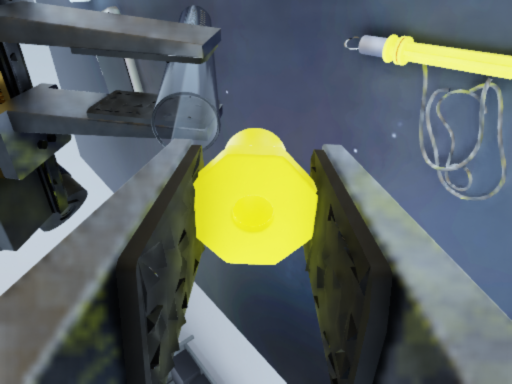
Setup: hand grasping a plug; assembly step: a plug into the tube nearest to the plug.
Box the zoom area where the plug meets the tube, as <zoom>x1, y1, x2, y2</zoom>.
<zoom>60, 0, 370, 310</zoom>
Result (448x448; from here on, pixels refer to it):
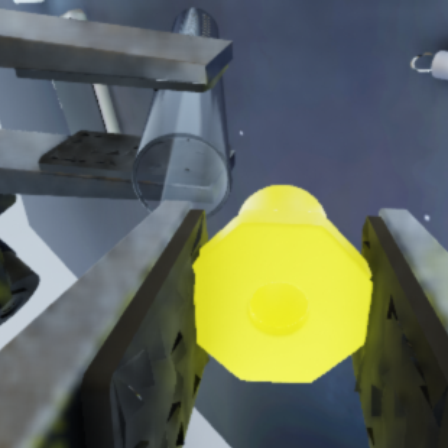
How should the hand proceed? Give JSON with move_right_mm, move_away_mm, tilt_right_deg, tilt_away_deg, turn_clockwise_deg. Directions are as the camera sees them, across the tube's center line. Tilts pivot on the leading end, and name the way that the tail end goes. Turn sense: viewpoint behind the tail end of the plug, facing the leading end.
{"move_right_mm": -17.4, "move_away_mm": -3.3, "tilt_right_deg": 7, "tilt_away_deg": 9, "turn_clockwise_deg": 0}
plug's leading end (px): (282, 228)
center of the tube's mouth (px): (182, 181)
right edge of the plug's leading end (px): (327, 227)
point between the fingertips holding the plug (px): (282, 287)
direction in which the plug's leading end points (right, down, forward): [0.01, -0.45, 0.89]
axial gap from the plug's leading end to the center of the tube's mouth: 14.6 mm
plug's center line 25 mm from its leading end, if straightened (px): (303, 319)
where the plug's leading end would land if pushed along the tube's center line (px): (273, 191)
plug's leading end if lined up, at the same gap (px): (179, 218)
